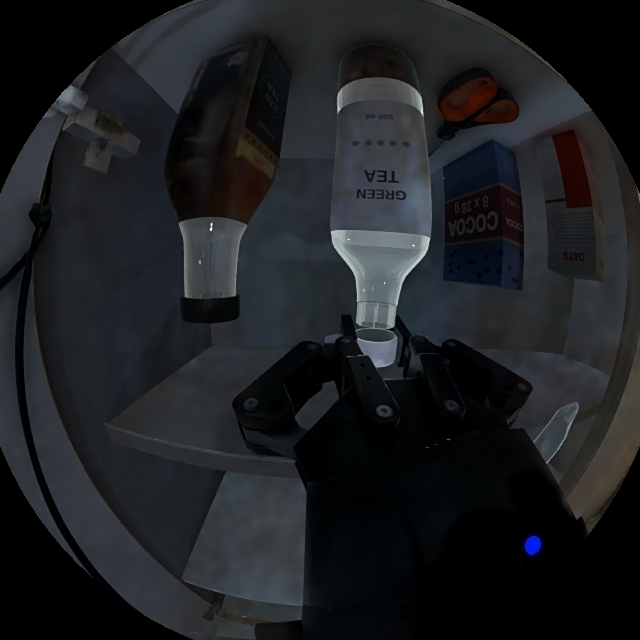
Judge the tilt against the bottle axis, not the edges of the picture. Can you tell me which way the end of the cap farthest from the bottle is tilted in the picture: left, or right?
Right
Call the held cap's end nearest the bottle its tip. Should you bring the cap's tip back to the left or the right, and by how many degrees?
The right, 3°
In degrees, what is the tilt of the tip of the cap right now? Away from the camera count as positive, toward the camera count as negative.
-5°
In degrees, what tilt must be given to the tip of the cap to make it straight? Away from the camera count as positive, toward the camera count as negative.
+5°
